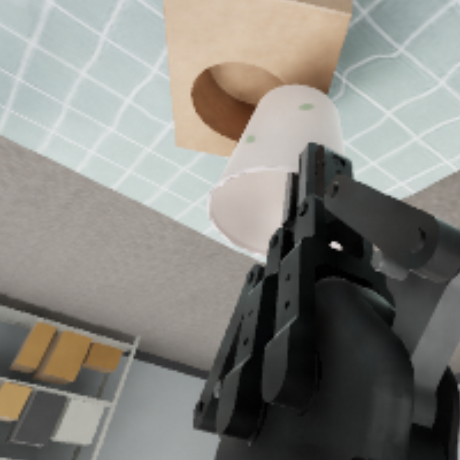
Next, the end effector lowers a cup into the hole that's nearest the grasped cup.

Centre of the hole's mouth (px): (244, 106)
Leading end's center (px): (297, 117)
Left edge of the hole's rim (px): (191, 93)
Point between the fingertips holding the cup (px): (318, 172)
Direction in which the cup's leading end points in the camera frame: [0.09, -0.71, 0.70]
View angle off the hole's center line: 44.1°
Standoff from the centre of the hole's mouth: 1.8 mm
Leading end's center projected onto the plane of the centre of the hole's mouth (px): (298, 115)

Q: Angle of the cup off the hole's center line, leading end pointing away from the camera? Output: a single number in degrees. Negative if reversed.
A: 4.1

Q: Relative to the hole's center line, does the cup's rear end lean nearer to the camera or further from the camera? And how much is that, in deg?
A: Nearer, 4.1°

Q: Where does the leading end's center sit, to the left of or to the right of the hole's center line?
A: Right

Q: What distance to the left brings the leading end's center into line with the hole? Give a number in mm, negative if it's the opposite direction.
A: 33.5
